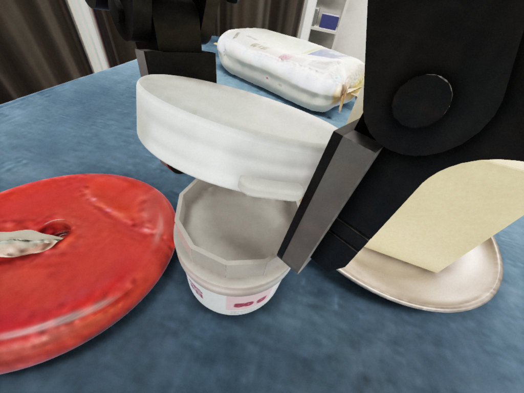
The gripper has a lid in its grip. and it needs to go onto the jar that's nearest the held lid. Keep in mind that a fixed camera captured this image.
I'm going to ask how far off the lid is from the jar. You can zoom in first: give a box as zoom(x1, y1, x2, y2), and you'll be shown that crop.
zoom(100, 40, 370, 310)
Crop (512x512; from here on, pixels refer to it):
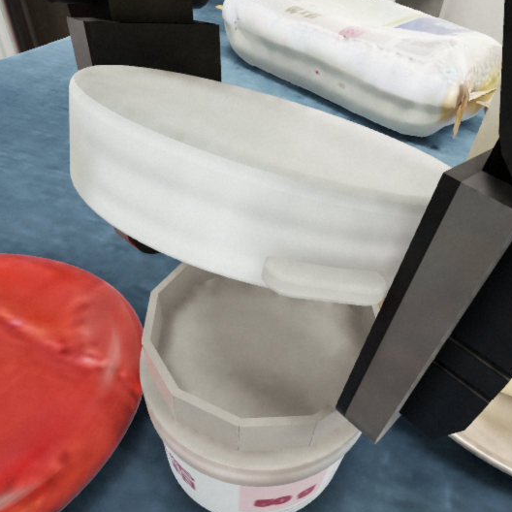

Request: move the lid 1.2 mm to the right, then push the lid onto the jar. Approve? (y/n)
No. Swing the lid's top 8.2° to the left and 14.4° toward the viewer, pivoting on its lower end. Then make that move, and slide it straight on.
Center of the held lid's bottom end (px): x=274, y=199
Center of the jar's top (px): x=269, y=314
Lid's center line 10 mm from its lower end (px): x=291, y=130
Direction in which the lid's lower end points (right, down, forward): [-0.27, 0.82, 0.49]
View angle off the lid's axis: 71.8°
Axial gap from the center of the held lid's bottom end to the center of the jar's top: 25.2 mm
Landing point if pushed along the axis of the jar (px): x=263, y=312
